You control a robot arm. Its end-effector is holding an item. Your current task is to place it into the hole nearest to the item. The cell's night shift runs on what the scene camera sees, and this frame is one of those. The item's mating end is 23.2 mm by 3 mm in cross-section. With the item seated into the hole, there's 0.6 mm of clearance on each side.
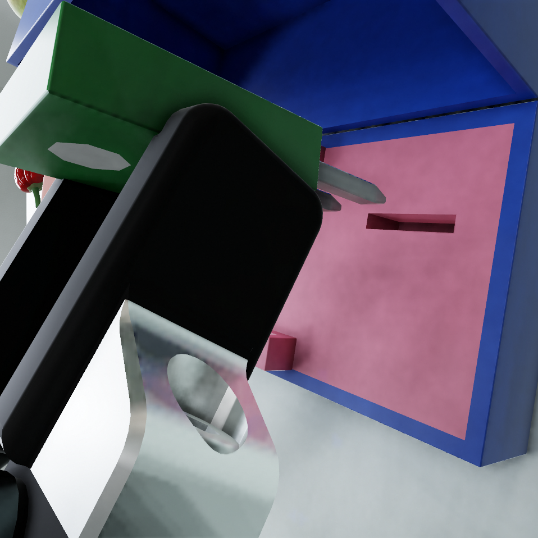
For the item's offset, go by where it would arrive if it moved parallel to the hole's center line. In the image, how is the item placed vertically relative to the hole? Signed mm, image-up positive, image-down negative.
-1 mm
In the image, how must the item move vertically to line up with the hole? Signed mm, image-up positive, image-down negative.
+1 mm
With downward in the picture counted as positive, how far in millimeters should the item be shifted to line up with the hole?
-1 mm
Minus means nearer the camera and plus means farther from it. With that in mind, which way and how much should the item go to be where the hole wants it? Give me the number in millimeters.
+7 mm
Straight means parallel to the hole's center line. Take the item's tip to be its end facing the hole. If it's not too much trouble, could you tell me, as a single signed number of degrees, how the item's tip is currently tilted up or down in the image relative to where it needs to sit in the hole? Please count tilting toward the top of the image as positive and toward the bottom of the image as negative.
-3°
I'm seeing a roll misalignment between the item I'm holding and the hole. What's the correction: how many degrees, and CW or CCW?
8° CW
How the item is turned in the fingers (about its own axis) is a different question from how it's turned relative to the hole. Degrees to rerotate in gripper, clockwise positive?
+9°
